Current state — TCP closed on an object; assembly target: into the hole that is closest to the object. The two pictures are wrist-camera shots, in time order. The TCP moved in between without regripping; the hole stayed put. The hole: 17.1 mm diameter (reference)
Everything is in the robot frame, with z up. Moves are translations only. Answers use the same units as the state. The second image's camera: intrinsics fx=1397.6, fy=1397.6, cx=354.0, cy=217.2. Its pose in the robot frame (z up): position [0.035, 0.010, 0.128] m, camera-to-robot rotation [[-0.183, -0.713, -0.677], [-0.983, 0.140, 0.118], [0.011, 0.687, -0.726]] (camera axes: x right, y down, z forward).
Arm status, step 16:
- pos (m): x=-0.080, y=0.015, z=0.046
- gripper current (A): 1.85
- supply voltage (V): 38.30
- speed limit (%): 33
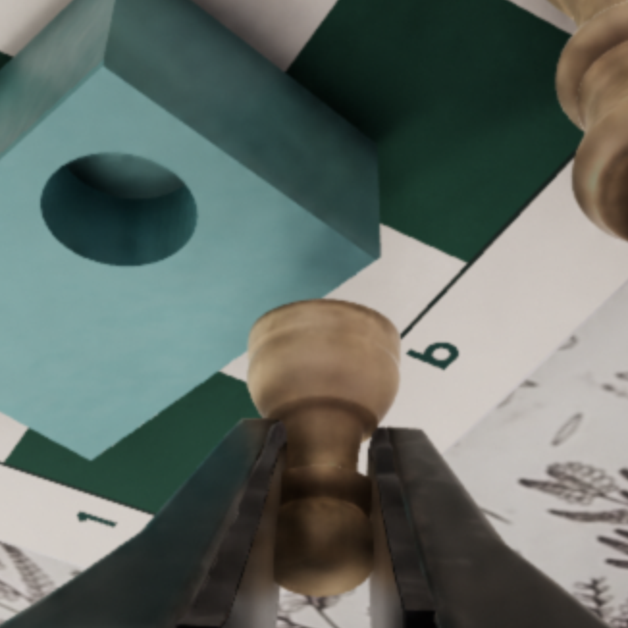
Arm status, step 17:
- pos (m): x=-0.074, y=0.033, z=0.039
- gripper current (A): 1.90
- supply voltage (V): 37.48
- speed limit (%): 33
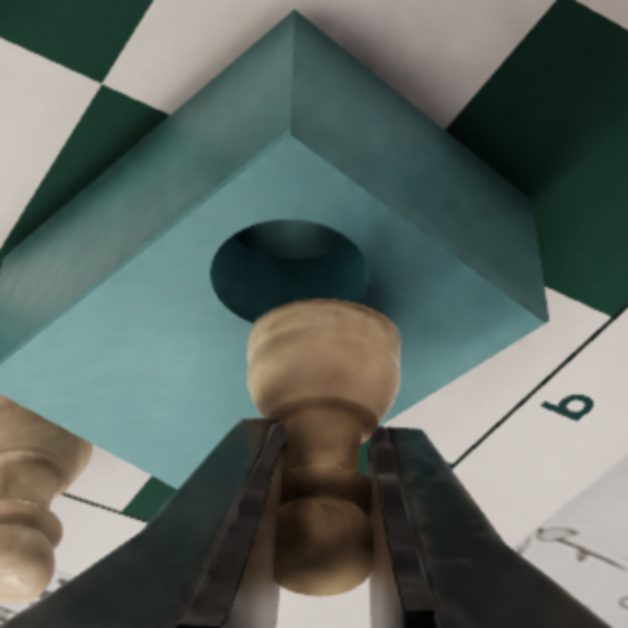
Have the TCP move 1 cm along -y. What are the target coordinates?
x=-0.074, y=0.023, z=0.039
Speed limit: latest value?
33%
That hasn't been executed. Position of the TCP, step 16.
x=-0.080, y=0.015, z=0.046
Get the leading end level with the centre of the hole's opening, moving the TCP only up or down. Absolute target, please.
x=-0.074, y=0.033, z=0.034
